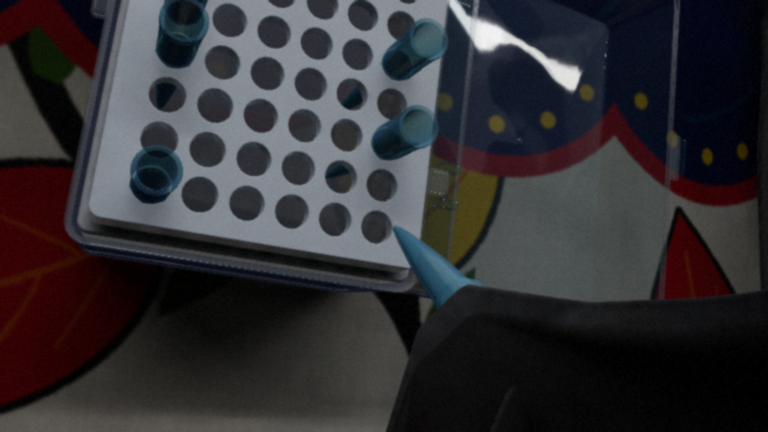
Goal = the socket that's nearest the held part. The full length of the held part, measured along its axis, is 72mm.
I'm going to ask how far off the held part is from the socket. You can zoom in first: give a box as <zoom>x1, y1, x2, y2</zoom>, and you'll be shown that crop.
<zoom>330, 130, 470, 270</zoom>
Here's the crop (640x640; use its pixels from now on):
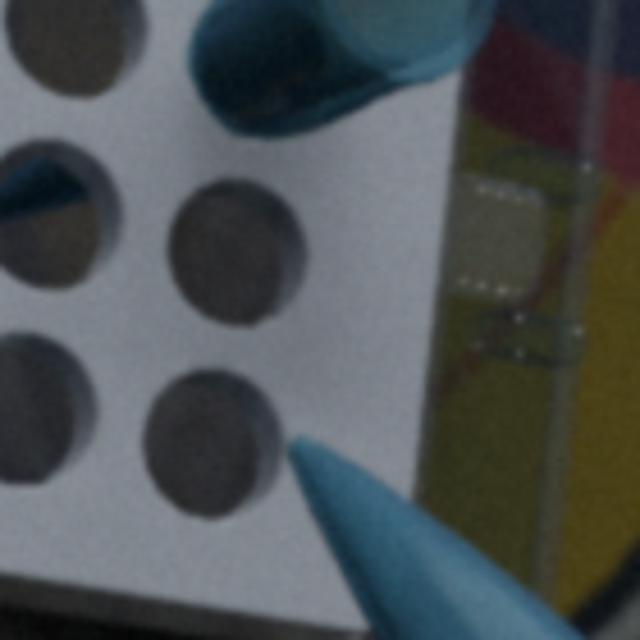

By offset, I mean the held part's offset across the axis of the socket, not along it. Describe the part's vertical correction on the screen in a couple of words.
Move it up

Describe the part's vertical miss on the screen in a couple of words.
Too far down

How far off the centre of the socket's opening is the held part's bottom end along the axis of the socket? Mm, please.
12.6 mm

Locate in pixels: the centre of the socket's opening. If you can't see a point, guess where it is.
(214, 445)

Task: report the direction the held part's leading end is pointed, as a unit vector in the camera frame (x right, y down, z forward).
[-0.18, -0.21, 0.96]

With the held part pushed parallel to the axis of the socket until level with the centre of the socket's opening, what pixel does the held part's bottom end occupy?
(212, 475)

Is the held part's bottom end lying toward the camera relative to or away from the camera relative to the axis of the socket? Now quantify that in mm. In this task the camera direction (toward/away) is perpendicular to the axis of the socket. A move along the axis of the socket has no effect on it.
0.6 mm toward

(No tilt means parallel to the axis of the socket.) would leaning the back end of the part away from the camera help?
yes

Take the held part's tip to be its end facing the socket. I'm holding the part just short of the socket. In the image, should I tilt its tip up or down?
Down
